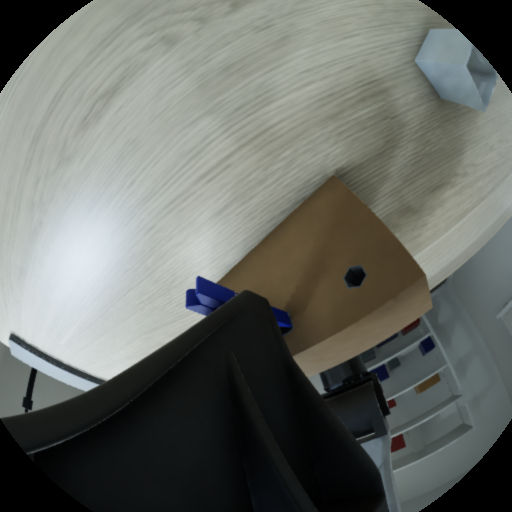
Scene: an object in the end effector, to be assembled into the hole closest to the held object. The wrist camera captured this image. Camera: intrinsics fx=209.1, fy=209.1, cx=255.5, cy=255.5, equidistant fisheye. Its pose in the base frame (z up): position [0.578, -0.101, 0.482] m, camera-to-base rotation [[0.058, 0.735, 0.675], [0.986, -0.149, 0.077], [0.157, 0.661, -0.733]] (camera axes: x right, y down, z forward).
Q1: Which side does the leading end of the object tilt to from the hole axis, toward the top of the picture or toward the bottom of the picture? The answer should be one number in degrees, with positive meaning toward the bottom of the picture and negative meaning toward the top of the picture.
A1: 1
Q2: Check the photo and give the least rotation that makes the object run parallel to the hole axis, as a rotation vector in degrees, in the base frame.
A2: [0, 0, 1]
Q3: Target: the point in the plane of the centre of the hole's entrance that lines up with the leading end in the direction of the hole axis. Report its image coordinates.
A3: (284, 326)
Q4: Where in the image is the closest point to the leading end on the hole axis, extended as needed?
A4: (278, 325)
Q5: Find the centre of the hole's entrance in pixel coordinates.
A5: (280, 325)
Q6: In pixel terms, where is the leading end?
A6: (281, 325)
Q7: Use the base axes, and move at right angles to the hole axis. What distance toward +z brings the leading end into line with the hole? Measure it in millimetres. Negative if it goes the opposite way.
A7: -1.2
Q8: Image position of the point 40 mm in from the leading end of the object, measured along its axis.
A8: (203, 296)
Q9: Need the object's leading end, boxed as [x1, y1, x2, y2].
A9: [271, 312, 293, 338]
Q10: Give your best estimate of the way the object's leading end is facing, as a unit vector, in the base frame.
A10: [0.72, 0.70, 0.01]
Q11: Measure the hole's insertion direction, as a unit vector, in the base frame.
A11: [0.71, 0.70, 0.00]
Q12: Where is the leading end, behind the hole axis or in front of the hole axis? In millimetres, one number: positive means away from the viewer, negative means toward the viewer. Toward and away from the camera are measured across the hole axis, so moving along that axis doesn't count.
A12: -2.2
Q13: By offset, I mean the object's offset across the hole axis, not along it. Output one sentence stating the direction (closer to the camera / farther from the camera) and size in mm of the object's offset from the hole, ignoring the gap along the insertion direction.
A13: The object is 2.2 mm closer to the camera.
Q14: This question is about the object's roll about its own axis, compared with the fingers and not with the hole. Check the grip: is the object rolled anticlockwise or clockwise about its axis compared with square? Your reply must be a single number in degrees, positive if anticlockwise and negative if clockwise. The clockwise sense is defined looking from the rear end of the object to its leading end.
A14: 6
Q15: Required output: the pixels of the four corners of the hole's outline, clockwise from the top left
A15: (269, 322), (287, 311), (292, 329), (273, 340)
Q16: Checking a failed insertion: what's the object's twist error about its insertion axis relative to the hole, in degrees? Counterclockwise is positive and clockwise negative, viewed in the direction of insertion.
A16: 7°
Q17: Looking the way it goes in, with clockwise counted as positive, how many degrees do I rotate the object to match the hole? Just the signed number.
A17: +7
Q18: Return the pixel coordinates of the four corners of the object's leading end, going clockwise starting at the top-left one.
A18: (271, 325), (287, 312), (293, 325), (275, 338)
